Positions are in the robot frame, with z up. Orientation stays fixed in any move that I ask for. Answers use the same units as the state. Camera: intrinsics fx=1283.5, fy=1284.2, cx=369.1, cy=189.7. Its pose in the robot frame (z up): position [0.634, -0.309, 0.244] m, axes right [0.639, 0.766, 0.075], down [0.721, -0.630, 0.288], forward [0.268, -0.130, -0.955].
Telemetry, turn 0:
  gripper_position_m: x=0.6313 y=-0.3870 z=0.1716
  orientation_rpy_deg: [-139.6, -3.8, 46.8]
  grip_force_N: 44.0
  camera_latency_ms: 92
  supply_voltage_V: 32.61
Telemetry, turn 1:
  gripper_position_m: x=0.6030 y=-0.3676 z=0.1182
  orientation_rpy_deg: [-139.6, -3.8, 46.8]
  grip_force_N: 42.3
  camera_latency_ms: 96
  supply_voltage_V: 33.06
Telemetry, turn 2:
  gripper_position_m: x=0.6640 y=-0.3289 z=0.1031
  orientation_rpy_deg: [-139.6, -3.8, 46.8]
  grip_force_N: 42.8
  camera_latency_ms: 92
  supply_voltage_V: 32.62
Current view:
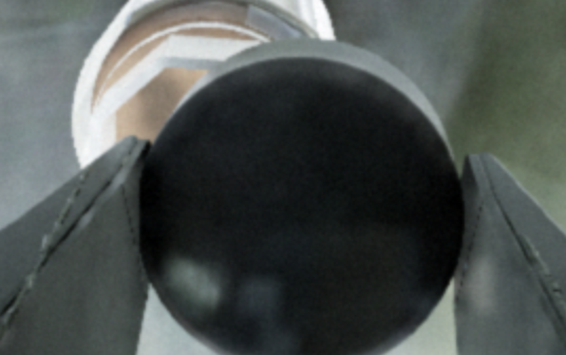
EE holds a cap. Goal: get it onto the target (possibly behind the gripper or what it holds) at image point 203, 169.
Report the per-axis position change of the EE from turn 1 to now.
x=0.0610 y=0.0387 z=-0.0151
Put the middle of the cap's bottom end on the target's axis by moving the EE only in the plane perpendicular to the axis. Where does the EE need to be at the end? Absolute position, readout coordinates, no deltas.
x=0.6558 y=-0.3388 z=0.1031
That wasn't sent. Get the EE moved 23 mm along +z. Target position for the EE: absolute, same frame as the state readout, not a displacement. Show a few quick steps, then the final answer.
Now at x=0.6640 y=-0.3289 z=0.1031
Move by x=0.0000 y=0.0000 z=0.0230
x: 0.6640 + 0.0000 = 0.6640
y: -0.3289 + 0.0000 = -0.3289
z: 0.1031 + 0.0230 = 0.1261
So: x=0.6640 y=-0.3289 z=0.1261
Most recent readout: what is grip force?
42.8 N
